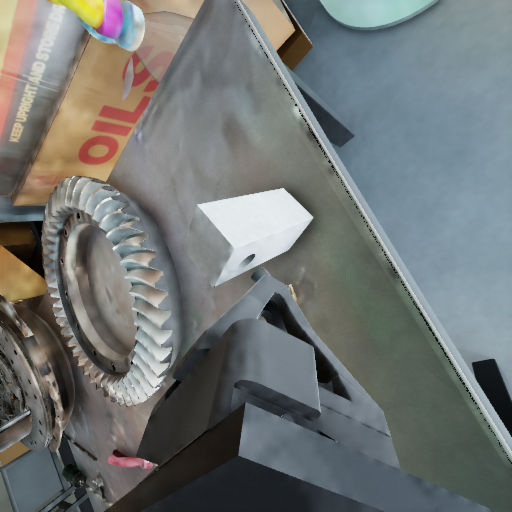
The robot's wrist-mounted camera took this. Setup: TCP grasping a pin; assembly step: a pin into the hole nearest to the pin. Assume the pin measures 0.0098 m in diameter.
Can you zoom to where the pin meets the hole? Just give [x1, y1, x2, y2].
[200, 220, 300, 320]
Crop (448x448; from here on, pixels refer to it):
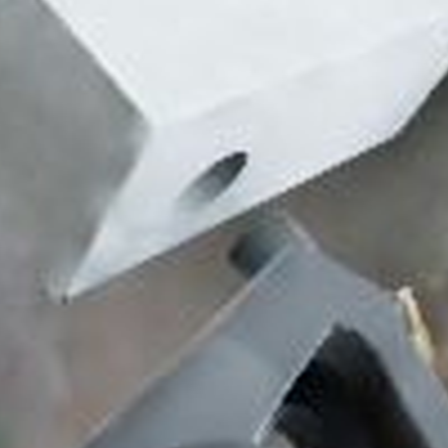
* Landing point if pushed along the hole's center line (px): (226, 200)
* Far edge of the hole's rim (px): (218, 196)
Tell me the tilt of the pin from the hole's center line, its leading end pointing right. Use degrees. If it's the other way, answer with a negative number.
-1
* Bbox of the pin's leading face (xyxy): [225, 208, 283, 259]
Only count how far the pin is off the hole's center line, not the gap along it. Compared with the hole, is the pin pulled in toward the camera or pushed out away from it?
Pushed out
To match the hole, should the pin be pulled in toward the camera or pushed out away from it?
Pulled in
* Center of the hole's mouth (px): (209, 186)
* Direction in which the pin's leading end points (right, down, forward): [-0.64, -0.71, 0.30]
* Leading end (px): (254, 234)
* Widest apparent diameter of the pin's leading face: 75 px
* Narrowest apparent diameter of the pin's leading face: 19 px
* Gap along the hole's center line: 6 mm
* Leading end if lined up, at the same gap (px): (239, 221)
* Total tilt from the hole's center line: 1°
